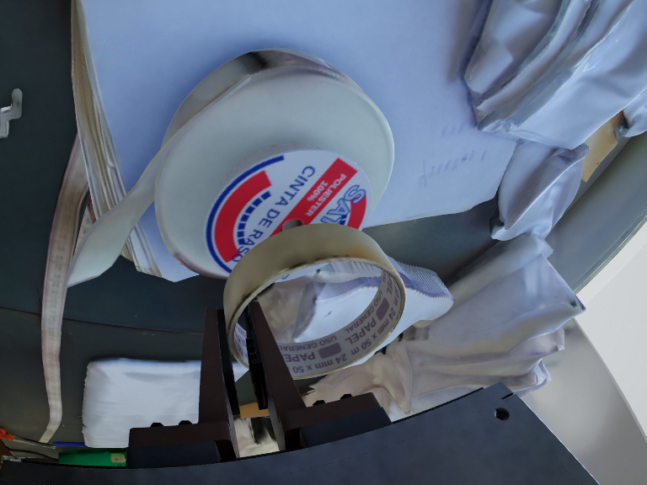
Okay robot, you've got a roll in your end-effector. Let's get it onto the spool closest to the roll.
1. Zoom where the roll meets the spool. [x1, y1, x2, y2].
[110, 30, 440, 360]
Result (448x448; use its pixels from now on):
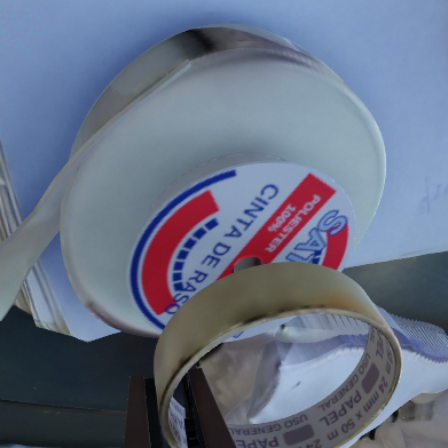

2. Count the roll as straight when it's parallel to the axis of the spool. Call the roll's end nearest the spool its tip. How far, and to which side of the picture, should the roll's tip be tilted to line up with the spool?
2° to the left

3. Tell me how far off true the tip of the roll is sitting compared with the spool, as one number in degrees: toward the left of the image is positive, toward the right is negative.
-2°

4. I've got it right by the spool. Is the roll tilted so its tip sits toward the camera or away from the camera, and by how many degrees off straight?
Tip away from the camera, 13°

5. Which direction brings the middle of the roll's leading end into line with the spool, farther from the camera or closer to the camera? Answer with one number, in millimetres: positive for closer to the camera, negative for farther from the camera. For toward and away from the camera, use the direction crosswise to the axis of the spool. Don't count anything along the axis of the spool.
24

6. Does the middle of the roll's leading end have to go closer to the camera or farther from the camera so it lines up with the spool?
Closer

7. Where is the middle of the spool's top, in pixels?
(248, 268)

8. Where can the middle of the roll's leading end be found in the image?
(269, 358)

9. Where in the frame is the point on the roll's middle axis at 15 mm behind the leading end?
(281, 390)

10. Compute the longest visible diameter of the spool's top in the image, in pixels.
243

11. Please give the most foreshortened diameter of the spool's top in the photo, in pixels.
167

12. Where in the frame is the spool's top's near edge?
(210, 174)

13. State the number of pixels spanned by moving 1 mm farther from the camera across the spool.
2.0

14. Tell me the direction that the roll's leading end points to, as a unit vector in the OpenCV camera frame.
[-0.29, -0.58, 0.76]

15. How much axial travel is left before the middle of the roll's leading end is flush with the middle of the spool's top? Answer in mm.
21 mm

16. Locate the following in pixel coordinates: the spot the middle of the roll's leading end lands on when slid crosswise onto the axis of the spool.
(270, 314)

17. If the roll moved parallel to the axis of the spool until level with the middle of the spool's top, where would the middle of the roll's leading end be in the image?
(250, 314)

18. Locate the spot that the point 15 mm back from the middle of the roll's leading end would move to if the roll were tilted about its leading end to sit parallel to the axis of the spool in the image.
(285, 394)
